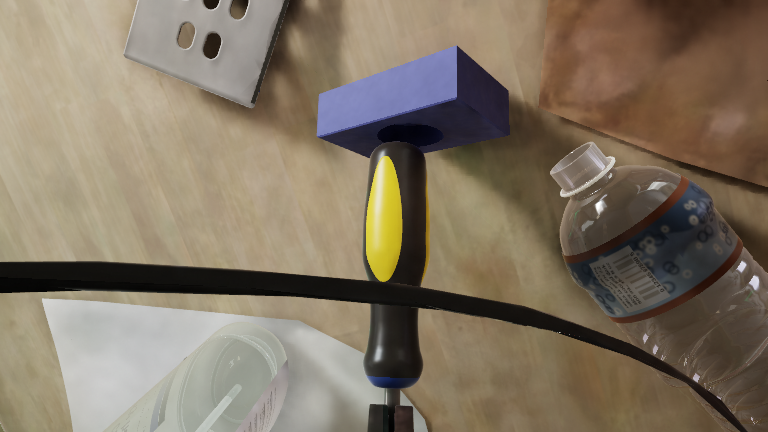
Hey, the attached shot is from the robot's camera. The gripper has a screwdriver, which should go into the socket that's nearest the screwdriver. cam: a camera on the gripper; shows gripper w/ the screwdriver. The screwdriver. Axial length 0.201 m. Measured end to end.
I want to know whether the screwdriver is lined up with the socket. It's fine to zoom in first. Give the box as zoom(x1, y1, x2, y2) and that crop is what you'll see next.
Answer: zoom(280, 70, 560, 350)
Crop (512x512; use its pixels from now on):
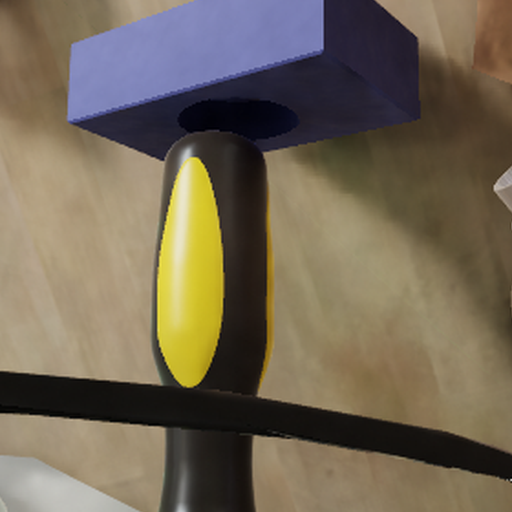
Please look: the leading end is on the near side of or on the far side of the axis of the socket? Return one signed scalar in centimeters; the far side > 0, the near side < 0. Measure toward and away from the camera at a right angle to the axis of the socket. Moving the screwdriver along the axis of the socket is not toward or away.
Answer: +0.01
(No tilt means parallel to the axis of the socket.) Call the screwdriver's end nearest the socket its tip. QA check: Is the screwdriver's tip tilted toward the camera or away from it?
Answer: The tip is tilted 4° away from the camera.
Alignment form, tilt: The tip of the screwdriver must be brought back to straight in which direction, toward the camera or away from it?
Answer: The tip must be brought back 4° toward the camera.
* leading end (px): [215, 139]
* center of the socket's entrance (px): [237, 120]
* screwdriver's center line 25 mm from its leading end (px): [213, 241]
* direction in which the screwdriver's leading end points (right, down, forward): [0.03, -0.97, 0.26]
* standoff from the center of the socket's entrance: 0.47 cm
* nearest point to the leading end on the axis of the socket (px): [237, 139]
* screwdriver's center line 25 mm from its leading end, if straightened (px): [213, 243]
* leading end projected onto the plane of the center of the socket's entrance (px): [215, 120]
